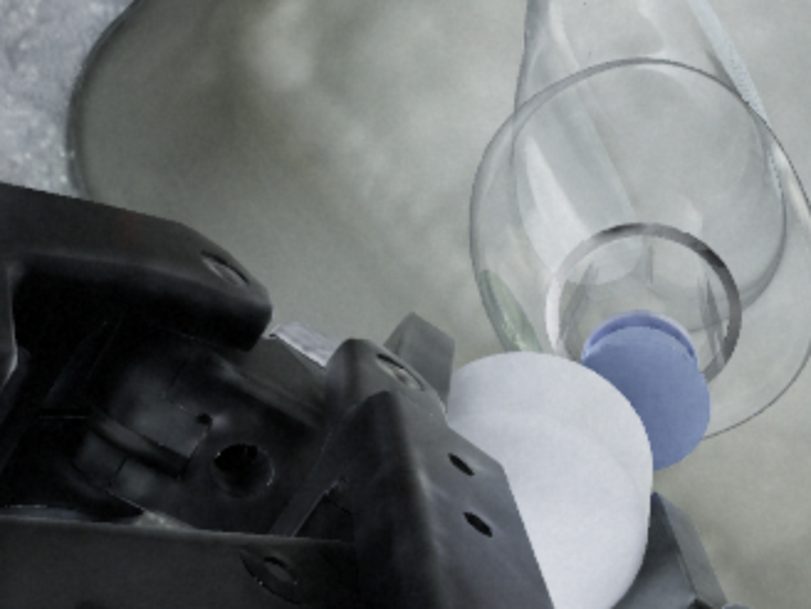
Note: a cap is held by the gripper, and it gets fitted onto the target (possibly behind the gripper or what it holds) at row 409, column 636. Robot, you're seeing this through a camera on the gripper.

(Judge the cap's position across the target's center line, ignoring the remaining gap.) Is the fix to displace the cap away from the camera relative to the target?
No
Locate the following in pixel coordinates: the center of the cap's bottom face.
[528, 465]
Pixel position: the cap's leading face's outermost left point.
[407, 447]
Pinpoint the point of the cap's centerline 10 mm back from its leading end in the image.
[519, 503]
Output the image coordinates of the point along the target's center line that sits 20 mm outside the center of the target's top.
[631, 482]
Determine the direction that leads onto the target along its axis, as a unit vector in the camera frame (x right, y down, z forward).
[0.06, -0.48, 0.88]
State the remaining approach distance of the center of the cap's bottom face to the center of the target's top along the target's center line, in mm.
14.9 mm
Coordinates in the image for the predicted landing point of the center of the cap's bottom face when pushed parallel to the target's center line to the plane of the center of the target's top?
[540, 413]
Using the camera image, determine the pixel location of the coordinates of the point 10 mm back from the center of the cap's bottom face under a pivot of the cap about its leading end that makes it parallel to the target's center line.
[519, 505]
